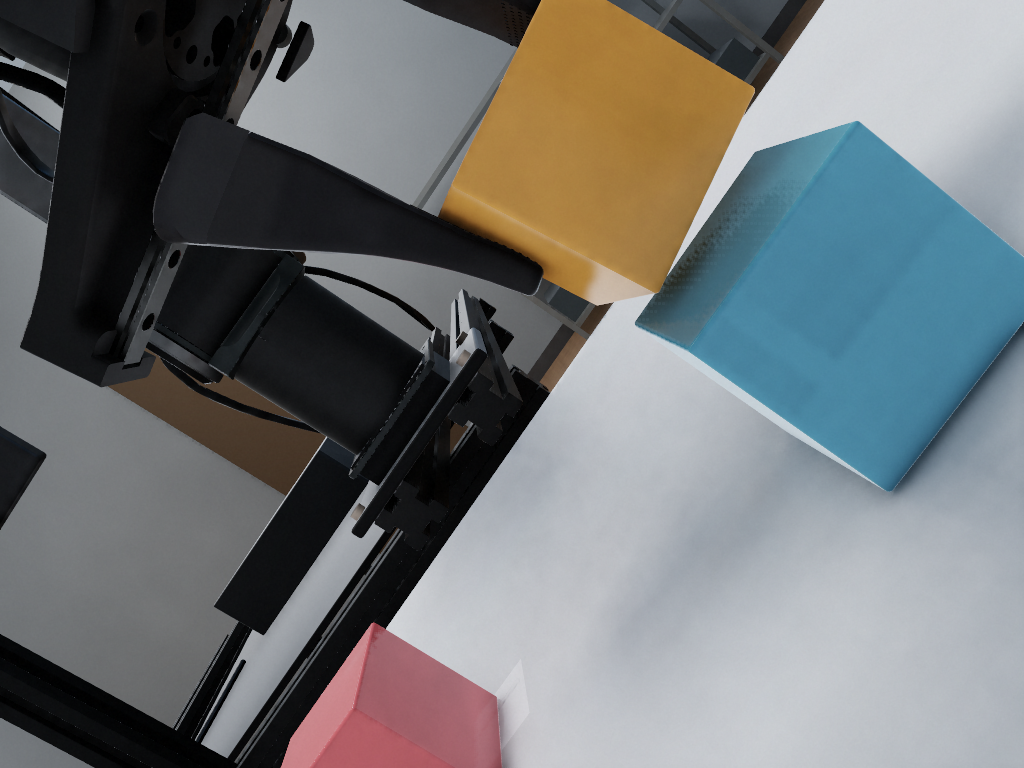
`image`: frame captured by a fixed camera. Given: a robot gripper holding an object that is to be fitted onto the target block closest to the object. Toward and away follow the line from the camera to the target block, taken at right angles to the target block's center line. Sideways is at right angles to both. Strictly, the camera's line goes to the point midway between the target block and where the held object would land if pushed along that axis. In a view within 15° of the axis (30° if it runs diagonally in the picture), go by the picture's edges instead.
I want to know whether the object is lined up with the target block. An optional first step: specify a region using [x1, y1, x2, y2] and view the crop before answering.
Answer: [340, 0, 960, 620]
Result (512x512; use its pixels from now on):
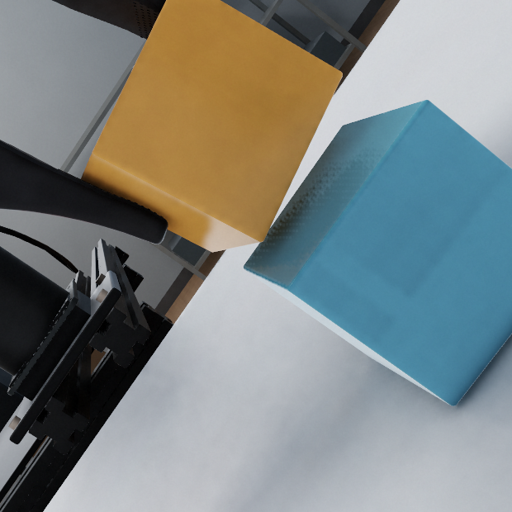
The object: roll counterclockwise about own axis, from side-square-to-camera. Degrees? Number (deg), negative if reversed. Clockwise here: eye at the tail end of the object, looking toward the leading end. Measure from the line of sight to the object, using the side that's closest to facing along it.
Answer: 17.8
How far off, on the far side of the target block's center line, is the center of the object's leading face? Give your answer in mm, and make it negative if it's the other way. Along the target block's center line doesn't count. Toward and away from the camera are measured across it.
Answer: 24.1
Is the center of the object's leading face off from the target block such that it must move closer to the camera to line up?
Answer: yes
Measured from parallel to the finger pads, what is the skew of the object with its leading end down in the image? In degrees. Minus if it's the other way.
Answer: 1.6
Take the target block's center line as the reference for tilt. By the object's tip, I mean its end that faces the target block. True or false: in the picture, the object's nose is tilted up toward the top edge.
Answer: True
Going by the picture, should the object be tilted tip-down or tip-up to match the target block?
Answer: tip-down
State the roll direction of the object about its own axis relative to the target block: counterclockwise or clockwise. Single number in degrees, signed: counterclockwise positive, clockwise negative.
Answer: 9.4
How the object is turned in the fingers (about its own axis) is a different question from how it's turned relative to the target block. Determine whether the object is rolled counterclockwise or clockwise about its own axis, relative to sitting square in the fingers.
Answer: counterclockwise
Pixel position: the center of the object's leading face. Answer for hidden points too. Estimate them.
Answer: [271, 173]
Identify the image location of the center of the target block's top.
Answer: [318, 195]
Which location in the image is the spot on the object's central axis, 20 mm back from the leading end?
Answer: [198, 133]
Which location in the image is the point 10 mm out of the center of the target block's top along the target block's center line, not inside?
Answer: [280, 166]
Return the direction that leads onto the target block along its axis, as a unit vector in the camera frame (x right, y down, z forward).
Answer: [0.82, 0.55, 0.16]
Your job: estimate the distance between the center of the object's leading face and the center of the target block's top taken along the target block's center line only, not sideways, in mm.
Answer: 5.9
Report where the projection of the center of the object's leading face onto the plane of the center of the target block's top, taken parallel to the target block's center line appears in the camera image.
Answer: [291, 188]
